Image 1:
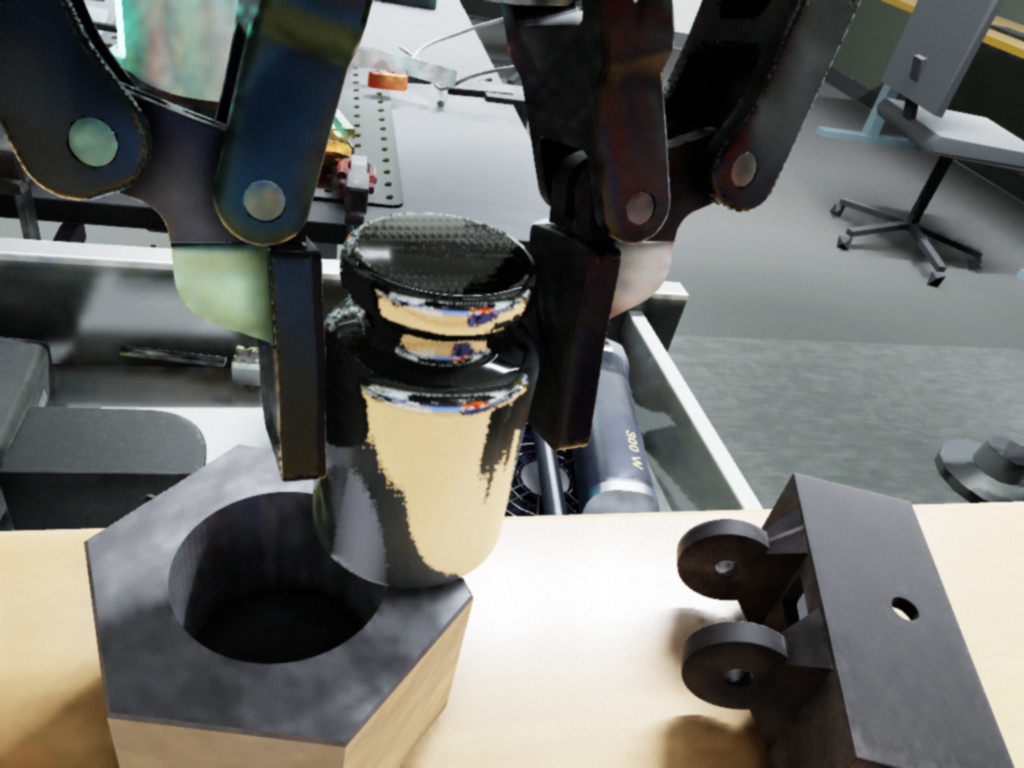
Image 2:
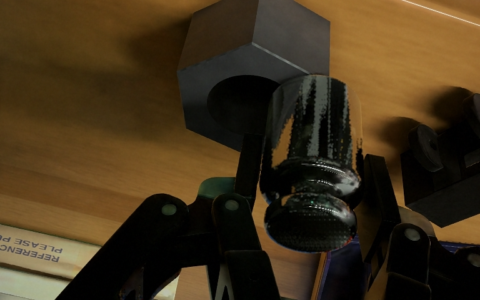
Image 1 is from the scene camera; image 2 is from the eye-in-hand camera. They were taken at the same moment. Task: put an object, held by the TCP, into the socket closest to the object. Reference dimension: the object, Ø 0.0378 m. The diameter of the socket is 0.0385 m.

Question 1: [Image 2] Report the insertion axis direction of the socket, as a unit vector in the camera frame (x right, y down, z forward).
[0.12, -0.78, 0.61]
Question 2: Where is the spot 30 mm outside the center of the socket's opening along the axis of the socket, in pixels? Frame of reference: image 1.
(284, 448)
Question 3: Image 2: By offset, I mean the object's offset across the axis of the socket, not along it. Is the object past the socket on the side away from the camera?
No
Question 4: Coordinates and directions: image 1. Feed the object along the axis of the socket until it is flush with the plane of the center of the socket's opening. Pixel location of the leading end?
(408, 517)
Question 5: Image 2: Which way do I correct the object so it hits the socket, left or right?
left
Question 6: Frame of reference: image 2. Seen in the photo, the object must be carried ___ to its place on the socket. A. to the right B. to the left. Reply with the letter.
B
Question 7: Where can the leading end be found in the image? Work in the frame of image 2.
(314, 107)
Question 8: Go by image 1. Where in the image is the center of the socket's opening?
(283, 568)
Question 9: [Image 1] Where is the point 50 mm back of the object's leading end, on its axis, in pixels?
(437, 303)
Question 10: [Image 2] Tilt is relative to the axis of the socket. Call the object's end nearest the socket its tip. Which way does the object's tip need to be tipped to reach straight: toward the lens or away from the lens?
Toward the lens, by 1.6°.
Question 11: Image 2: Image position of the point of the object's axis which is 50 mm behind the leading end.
(310, 209)
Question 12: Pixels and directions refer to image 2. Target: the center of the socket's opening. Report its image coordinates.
(251, 108)
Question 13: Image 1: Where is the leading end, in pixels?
(408, 515)
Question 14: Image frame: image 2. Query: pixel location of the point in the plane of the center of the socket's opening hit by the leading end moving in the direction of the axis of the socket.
(314, 106)
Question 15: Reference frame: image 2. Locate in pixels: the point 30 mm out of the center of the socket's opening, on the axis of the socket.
(243, 164)
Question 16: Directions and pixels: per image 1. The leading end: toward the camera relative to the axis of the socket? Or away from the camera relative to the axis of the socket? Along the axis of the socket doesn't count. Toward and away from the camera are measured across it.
Away
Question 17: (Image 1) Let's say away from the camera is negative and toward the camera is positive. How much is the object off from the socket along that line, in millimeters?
-13.8 mm
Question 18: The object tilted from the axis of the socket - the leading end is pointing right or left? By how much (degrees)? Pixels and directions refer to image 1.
Right, 0.6°
